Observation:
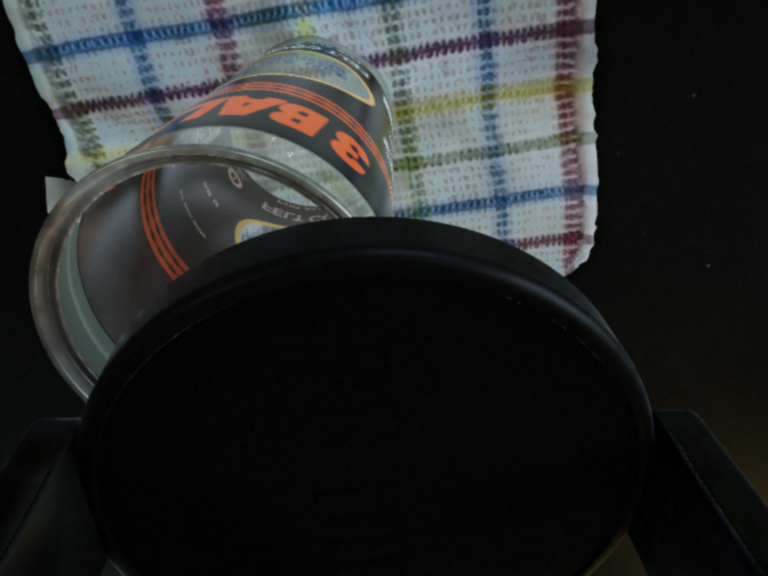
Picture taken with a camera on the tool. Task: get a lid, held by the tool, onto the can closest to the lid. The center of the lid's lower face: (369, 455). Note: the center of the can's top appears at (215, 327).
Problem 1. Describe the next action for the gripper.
Tilt the lid's back end 4 degrees to the left, pivoting on its leading end. Shift the lid 31 mm to the left and 9 mm further from the camera. Then push it straight on.
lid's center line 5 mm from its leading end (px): (371, 481)
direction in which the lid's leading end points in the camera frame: [-0.06, -0.51, 0.86]
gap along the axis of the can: 37 mm
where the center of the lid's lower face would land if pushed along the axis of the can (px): (374, 326)
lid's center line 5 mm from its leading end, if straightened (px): (368, 480)
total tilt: 4 degrees
